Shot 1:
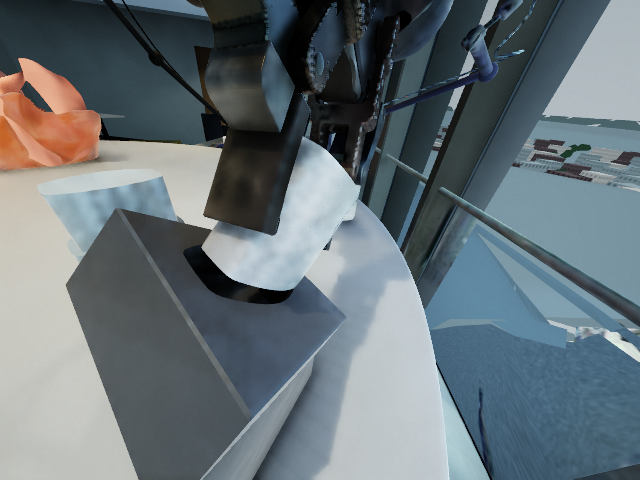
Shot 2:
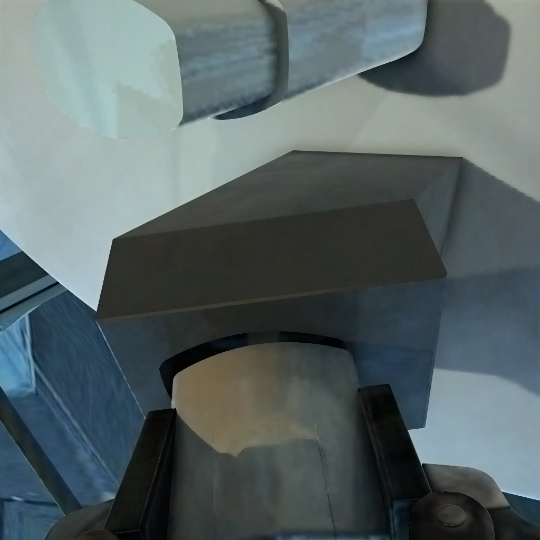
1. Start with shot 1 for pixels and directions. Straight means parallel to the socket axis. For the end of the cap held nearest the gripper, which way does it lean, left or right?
left
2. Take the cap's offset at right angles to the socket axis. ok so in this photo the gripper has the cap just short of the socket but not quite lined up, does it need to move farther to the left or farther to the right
farther to the left
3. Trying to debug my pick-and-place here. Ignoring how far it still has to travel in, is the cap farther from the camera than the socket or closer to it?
Farther
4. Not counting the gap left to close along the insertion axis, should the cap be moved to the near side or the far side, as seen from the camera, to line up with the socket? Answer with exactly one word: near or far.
near
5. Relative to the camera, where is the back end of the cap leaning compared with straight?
Away from the camera
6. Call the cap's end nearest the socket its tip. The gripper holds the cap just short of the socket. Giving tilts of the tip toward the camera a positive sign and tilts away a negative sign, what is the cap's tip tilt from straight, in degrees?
+2°
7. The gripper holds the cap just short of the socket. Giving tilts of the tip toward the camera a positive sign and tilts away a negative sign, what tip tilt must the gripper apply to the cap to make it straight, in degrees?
-2°
